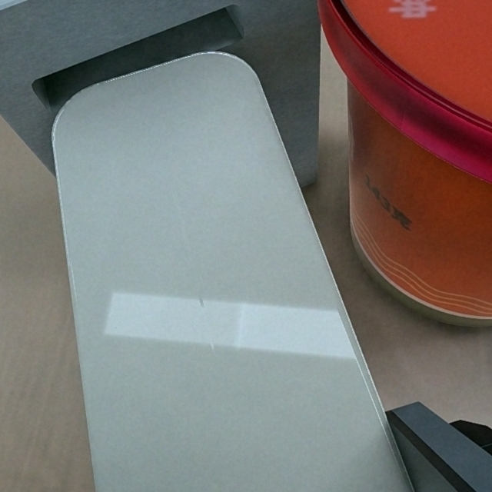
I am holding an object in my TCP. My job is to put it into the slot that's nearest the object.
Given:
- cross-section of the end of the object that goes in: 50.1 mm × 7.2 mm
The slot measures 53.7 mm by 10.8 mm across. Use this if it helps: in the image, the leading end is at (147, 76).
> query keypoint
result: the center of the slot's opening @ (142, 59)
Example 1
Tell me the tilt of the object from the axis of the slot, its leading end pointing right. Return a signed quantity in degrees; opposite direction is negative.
6
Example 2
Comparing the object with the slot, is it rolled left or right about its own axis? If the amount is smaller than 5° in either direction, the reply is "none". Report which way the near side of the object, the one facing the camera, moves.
none
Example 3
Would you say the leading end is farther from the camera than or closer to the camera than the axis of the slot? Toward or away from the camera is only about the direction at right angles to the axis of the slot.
farther
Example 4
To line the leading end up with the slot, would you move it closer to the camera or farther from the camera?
closer
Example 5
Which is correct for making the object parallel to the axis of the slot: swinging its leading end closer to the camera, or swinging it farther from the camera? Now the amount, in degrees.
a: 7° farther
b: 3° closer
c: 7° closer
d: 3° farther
d
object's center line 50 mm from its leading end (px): (192, 255)
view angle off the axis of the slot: 39°
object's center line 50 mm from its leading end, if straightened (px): (216, 241)
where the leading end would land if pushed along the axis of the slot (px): (143, 65)
